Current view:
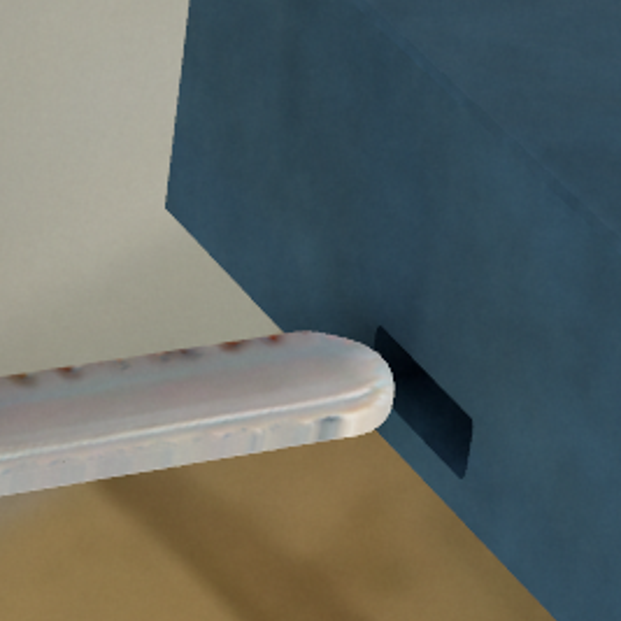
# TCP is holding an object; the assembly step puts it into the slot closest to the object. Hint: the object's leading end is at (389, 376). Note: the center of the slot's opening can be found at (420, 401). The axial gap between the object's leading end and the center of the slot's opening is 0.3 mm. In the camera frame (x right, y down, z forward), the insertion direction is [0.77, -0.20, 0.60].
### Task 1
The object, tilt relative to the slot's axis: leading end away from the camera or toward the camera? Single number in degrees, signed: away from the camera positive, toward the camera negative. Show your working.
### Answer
If it were straight, the object would be seen about 61° from end-on
It's seen about 67° from end-on
Its rear end leans 67 - 61 = 6° away from the camera, so its leading end points toward the camera
Answer: -6
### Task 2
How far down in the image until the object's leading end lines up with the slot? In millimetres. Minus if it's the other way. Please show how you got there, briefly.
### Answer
Leading end at (389, 376), slot at (420, 401)
Gap along the axis ≈ 0.3 mm
Pushed straight in, it lands at (393, 375)
Its miss has a component of 31.9 px up in the image
Scale that way ≈ 13.8 px/mm
Offset = 31.9 / 13.8 = 2.3 mm
Answer: 2.3
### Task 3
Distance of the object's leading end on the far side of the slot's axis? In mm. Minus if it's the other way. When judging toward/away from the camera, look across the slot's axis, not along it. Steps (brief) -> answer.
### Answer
Leading end at (389, 376), slot at (420, 401)
Gap along the axis ≈ 0.3 mm
Pushed straight in, it lands at (393, 375)
Its miss has a component of 19.9 px away from the camera
Scale that way ≈ 6.86 px/mm
Offset = 19.9 / 6.86 = 2.9 mm
Answer: 2.9
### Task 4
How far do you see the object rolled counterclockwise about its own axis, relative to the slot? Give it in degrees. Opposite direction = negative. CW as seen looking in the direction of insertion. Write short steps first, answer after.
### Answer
Across its leading end, its midline runs from (371, 345) to (407, 407)
Matched to the slot, that would run from (370, 350) to (408, 402)
So it's rolled about 8° clockwise
Answer: -8
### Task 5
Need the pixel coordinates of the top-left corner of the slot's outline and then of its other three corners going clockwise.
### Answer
(377, 321), (474, 421), (464, 483), (367, 382)
